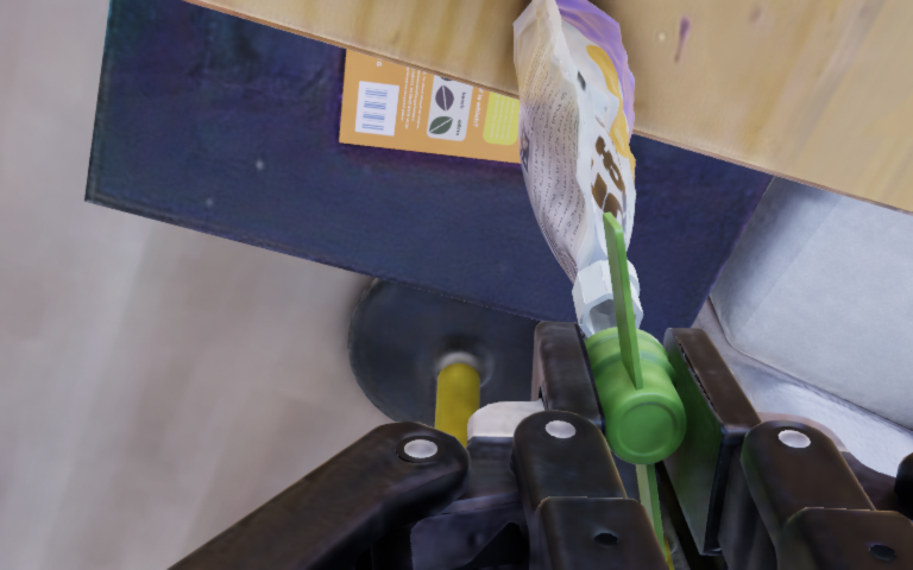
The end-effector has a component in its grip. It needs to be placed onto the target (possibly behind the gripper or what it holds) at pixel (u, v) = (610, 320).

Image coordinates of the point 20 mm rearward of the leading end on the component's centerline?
(648, 430)
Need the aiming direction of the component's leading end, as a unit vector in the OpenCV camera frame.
[-0.09, -0.35, 0.93]
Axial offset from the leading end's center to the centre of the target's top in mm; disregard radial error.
21.6 mm
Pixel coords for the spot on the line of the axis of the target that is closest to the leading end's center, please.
(627, 390)
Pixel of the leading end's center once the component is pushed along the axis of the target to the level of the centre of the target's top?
(601, 304)
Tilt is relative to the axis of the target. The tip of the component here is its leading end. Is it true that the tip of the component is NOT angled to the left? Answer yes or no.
no
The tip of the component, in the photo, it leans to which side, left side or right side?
left
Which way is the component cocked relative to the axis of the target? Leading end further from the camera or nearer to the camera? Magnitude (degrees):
Further, 10.0°
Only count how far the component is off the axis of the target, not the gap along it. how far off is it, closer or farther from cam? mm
closer, 4.1 mm
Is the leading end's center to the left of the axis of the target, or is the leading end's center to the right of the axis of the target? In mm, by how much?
Left, 1.2 mm
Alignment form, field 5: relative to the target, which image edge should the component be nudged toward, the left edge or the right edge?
Right edge
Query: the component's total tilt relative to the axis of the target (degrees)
12.6°
